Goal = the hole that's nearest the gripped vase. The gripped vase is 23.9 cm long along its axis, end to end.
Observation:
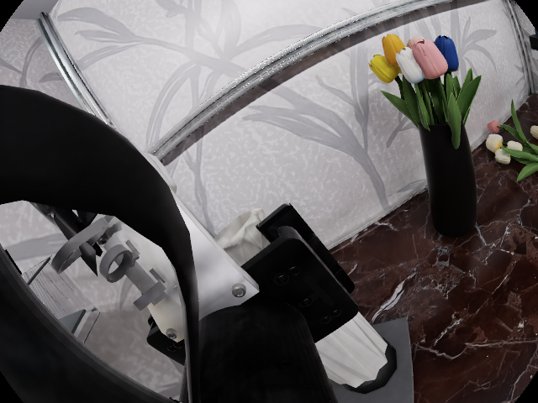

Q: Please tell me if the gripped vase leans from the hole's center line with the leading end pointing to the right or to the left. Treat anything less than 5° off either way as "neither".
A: right
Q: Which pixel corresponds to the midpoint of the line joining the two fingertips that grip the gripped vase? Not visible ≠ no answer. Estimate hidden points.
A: (243, 247)
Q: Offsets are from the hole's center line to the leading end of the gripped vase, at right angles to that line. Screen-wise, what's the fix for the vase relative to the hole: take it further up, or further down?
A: Take it further down on the screen.
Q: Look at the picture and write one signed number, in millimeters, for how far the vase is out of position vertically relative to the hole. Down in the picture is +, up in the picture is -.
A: -4.5 mm
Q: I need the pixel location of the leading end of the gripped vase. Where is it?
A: (359, 359)
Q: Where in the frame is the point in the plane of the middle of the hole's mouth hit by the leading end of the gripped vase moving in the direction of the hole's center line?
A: (362, 362)
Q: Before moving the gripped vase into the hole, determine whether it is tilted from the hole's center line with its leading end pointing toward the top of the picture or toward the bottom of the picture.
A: down
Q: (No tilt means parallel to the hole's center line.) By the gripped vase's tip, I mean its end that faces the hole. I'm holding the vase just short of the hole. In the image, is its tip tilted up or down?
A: Down
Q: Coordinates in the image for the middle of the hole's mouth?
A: (365, 364)
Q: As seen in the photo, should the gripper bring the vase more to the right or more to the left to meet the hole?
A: It should bring it more to the right.
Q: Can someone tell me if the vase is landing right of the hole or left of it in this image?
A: It's landing left of it.
